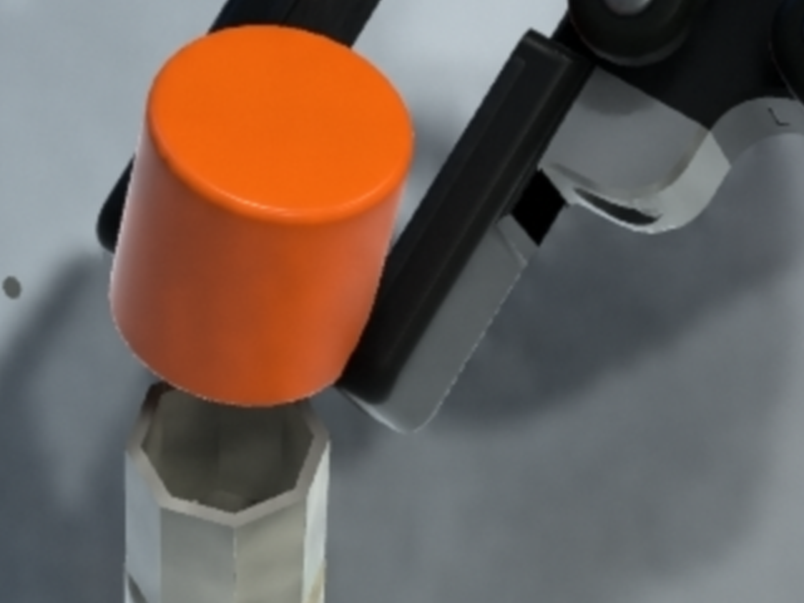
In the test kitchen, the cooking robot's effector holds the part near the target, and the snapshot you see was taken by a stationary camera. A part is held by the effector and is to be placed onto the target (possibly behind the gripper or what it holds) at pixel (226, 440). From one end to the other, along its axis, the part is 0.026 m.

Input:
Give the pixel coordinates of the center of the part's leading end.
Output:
[236, 312]
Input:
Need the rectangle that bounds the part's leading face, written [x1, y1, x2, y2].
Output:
[108, 215, 364, 411]
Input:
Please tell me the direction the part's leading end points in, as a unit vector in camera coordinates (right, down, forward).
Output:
[-0.17, 0.63, 0.76]
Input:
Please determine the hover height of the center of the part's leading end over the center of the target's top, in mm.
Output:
8
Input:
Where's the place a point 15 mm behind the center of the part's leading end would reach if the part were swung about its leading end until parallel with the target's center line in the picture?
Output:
[239, 217]
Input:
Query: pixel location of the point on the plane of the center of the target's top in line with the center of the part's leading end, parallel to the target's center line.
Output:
[235, 362]
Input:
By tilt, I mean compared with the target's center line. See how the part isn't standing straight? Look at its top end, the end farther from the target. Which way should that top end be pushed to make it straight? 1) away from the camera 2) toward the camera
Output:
2
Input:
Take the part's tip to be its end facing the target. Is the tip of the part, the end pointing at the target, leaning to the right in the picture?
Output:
No
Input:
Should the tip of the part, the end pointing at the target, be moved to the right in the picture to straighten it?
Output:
Yes
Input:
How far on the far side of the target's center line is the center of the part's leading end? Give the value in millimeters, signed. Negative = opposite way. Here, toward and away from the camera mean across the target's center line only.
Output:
9
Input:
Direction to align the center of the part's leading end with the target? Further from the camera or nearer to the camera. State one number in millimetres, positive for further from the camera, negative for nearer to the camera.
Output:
-9
